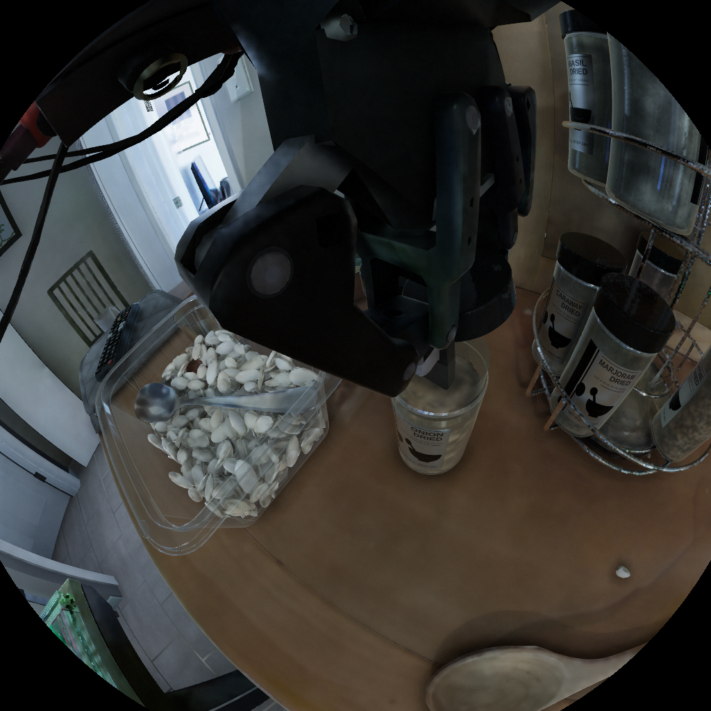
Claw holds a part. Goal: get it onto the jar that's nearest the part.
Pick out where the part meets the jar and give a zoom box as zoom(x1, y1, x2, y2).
zoom(290, 210, 550, 470)
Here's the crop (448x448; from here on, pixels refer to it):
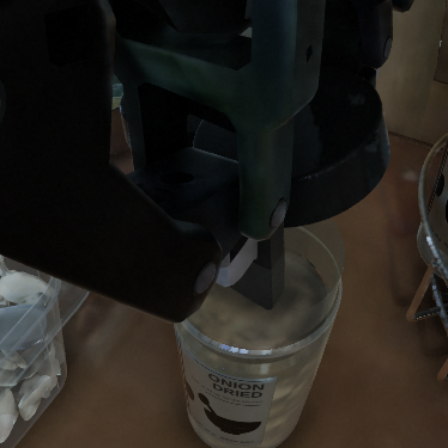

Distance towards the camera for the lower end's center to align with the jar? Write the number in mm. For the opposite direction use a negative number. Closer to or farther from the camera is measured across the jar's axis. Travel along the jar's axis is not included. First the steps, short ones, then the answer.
Lower end at (297, 159), jar at (258, 244)
Gap along the axis ≈ 8.8 mm
Pushed straight on, it lands at (295, 187)
Its miss has a component of 60.0 px away from the camera
Scale that way ≈ 2.98 px/mm
Offset = 60.0 / 2.98 = 20.1 mm
Final answer: 20.1

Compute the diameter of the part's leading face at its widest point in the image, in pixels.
184 px

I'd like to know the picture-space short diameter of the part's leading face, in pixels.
116 px

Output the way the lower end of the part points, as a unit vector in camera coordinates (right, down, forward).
[0.47, 0.64, 0.60]

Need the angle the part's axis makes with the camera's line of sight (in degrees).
53°

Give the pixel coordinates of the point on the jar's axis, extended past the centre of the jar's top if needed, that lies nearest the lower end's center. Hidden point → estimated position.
(259, 215)
